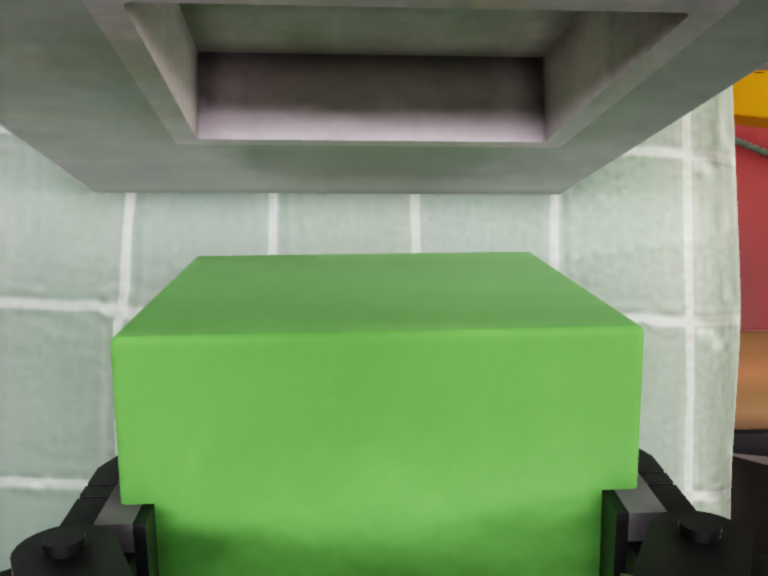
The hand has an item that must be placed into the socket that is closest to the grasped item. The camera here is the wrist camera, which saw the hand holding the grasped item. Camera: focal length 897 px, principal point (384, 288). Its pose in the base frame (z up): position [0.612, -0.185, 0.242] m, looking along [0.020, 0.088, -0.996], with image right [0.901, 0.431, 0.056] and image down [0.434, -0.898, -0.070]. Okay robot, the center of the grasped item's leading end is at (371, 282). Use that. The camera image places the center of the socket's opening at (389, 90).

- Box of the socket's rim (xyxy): [121, 1, 690, 142]
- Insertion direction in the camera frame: [-0.01, -1.00, 0.07]
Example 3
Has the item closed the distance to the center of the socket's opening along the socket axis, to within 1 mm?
No
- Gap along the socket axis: 31.1 mm
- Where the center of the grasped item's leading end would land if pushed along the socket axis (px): (370, 100)
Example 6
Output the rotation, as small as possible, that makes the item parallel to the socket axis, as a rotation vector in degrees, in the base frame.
[-13, -6, -1]
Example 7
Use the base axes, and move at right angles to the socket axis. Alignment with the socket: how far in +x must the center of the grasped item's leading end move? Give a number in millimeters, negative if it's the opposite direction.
2.6
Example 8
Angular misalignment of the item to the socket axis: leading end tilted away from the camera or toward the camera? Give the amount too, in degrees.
Toward, 15°
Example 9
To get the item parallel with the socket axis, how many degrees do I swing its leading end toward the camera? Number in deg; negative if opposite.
-15
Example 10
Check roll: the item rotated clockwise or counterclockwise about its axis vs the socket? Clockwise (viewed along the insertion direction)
Counterclockwise
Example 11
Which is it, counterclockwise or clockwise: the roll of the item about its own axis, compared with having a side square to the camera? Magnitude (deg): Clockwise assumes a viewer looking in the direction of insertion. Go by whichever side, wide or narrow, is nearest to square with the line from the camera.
Clockwise, 2°
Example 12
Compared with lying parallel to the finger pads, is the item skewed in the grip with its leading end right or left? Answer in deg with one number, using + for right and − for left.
0
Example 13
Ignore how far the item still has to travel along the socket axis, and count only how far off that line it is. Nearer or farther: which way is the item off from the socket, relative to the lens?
Farther
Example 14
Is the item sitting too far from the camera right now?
Yes
